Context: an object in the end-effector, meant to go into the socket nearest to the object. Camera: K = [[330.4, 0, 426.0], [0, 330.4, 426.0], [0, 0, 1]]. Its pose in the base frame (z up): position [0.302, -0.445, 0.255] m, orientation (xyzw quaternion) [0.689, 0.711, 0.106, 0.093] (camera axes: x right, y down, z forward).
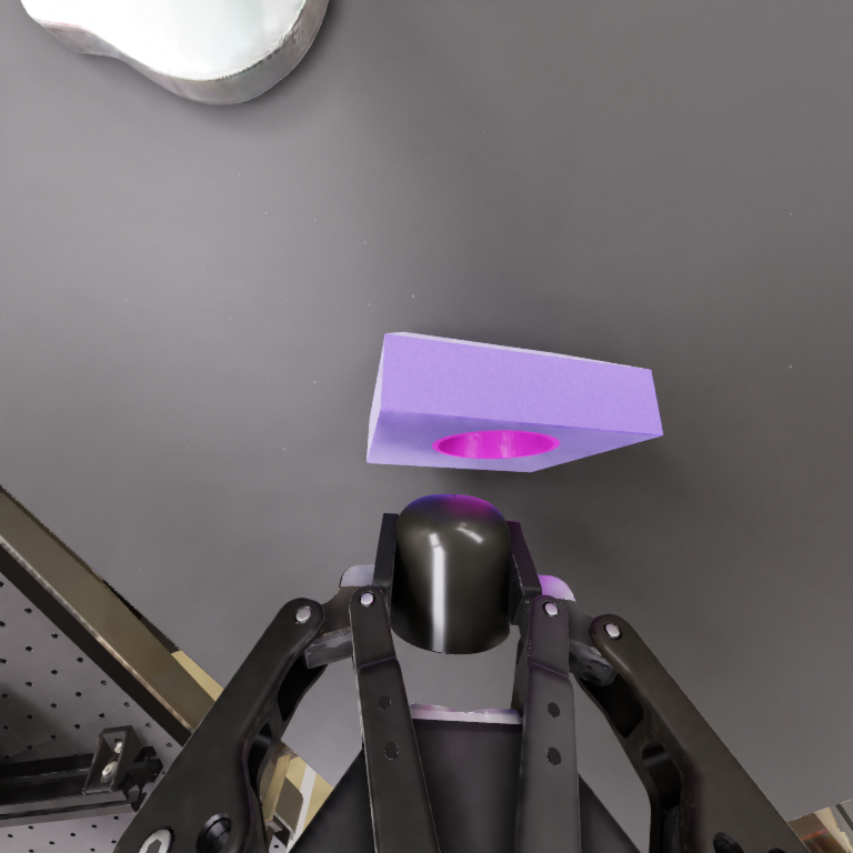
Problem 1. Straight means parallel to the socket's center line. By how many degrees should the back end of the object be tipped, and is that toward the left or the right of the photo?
3.0°, toward the right.
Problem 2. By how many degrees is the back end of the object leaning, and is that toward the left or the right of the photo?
3.0°, toward the left.
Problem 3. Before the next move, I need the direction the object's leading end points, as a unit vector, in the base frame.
[-0.93, 0.02, -0.37]
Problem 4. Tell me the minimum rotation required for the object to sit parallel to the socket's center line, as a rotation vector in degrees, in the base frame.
[-1, -11, 1]
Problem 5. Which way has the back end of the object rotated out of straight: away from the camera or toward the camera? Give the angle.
Away from the camera, 10.7°
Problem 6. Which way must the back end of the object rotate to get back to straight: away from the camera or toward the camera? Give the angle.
Toward the camera, 10.7°
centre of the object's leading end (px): (453, 495)
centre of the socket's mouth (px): (493, 447)
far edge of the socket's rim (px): (491, 457)
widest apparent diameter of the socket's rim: 116 px
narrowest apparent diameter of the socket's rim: 25 px
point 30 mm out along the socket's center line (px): (496, 513)
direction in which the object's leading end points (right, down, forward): [0.05, -0.99, 0.09]
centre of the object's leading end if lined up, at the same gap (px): (495, 496)
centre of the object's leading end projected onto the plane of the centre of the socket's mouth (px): (452, 446)
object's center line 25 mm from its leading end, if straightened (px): (453, 554)
